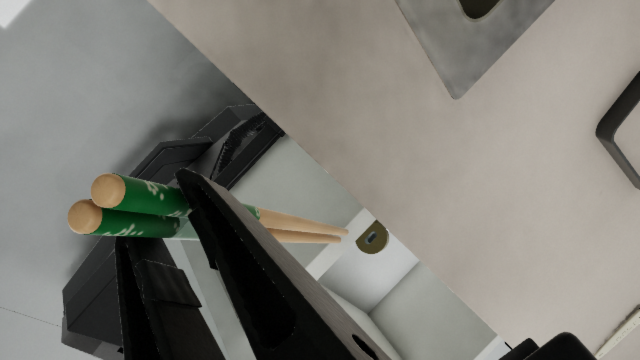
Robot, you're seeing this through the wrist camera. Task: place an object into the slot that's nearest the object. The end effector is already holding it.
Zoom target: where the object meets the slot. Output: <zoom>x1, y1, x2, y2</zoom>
<zoom>290, 180, 390, 280</zoom>
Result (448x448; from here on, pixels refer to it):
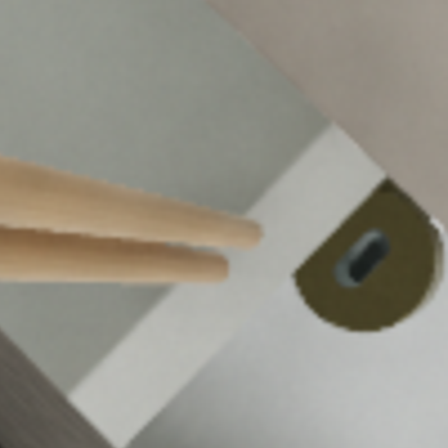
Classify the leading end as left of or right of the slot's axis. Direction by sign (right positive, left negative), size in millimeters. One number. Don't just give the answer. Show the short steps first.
Leading end at (232, 251), slot at (361, 259)
Gap along the axis ≈ 129.7 mm
Pushed straight in, it lands at (323, 251)
Its miss has a component of 38.7 px left
Scale that way ≈ 4.69 px/mm
Offset = 38.7 / 4.69 = 8.3 mm
=> -8.3
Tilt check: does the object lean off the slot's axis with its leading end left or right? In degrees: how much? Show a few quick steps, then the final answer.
Leading end at (232, 251)
50 mm back along its center line: (154, 241)
If it were straight, that would be at (175, 251)
The difference has a component of 20.5 px left
At about 7.55 px/mm, that's 20.5 / 7.55 = 2.7 mm
Its back end leans asin(2.7 / 50) = 3° that way, so its leading end points right
=> right, 3 degrees
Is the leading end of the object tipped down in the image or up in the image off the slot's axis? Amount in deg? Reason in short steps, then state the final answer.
Leading end at (232, 251)
50 mm back along its center line: (154, 241)
If it were straight, that would be at (175, 251)
The difference has a component of 10.2 px up in the image
At about 7.73 px/mm, that's 10.2 / 7.73 = 1.3 mm
Its back end leans asin(1.3 / 50) = 1° that way, so its leading end points down in the image
=> down, 1 degree
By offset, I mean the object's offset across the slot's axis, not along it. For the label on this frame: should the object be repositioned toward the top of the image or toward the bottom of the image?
Bottom
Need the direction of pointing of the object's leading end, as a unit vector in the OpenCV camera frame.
[0.25, 0.14, 0.96]
